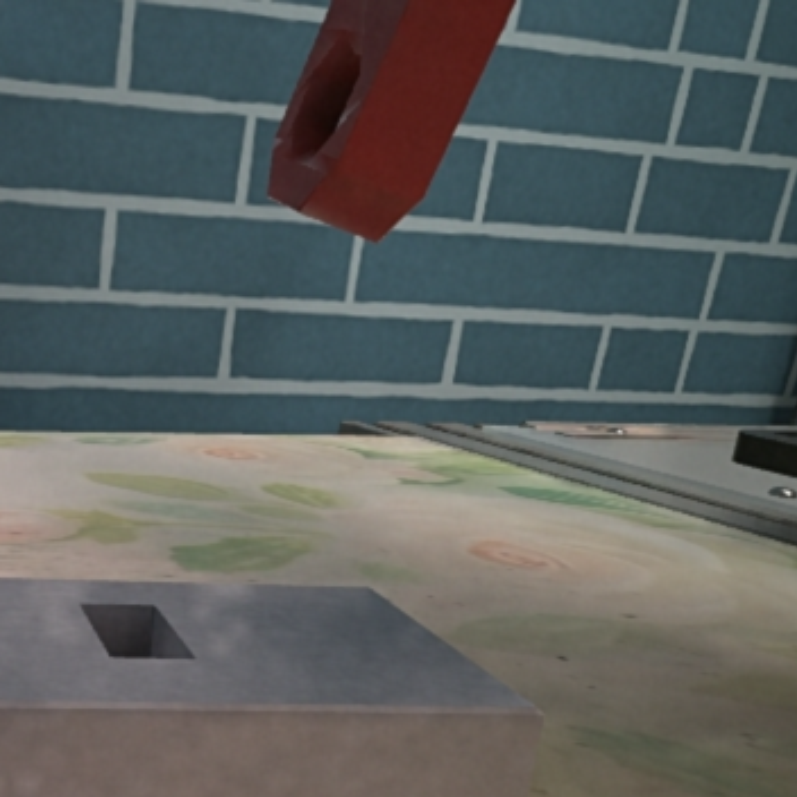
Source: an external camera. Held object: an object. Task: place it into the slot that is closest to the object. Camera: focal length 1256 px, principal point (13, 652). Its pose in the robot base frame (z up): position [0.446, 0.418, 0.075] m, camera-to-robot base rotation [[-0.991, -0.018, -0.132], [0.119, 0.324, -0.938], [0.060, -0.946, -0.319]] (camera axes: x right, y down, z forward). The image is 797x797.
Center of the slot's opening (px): (134, 629)
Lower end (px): (320, 219)
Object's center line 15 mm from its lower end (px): (391, 60)
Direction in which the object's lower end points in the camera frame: [-0.34, 0.85, 0.41]
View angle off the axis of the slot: 73°
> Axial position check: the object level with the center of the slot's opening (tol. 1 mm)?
No
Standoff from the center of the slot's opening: 46.8 mm
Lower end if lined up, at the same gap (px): (173, 212)
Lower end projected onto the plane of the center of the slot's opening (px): (262, 669)
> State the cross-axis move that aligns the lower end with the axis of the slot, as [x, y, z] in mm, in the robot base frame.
[11.4, -13.6, 0.0]
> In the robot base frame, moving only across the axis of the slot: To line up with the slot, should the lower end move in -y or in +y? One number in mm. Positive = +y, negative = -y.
-13.6
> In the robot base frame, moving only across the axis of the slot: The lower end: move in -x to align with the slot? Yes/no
No
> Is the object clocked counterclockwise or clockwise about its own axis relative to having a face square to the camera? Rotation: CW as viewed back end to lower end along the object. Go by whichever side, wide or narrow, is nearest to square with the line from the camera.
Counterclockwise
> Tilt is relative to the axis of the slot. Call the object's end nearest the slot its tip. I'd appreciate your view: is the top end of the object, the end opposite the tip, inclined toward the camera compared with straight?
Yes
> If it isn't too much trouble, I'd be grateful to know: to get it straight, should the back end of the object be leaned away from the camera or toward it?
Away
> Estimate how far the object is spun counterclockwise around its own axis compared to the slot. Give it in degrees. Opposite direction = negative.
1
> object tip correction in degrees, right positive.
17
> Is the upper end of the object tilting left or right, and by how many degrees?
Right, 17 degrees
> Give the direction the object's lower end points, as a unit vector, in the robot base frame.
[0.27, -0.15, -0.95]
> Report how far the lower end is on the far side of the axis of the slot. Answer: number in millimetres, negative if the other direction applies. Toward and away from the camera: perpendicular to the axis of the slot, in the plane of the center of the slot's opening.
-9.8
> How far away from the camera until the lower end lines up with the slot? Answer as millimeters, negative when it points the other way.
9.8
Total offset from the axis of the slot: 17.8 mm
